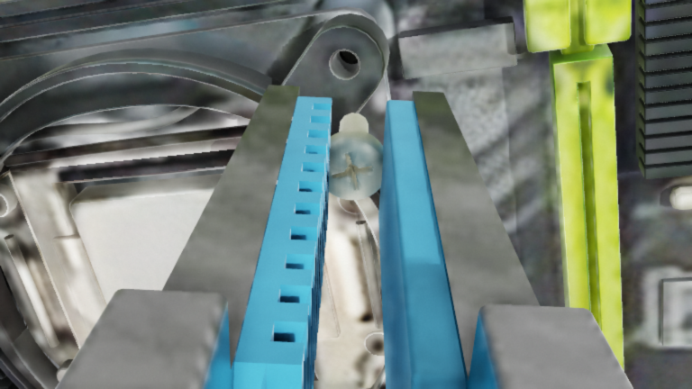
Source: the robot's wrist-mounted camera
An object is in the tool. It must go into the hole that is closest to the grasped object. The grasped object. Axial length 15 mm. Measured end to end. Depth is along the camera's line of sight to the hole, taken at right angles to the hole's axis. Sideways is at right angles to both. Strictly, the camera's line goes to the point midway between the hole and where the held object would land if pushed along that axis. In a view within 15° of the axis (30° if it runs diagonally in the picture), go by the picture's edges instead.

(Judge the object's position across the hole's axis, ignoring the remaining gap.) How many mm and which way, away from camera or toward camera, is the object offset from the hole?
3 mm away from the camera.
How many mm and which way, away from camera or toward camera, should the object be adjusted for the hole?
3 mm toward the camera.
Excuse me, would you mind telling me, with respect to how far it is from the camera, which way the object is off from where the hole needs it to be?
Too far from the camera
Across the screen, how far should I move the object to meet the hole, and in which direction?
5 mm to the left
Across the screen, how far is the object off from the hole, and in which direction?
5 mm to the right
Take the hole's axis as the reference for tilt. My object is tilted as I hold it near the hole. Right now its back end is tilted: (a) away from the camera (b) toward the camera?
b
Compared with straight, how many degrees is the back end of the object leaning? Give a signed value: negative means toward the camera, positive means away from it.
-3.6°
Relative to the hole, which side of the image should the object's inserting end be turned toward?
Right
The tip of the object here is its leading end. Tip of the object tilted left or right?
Left
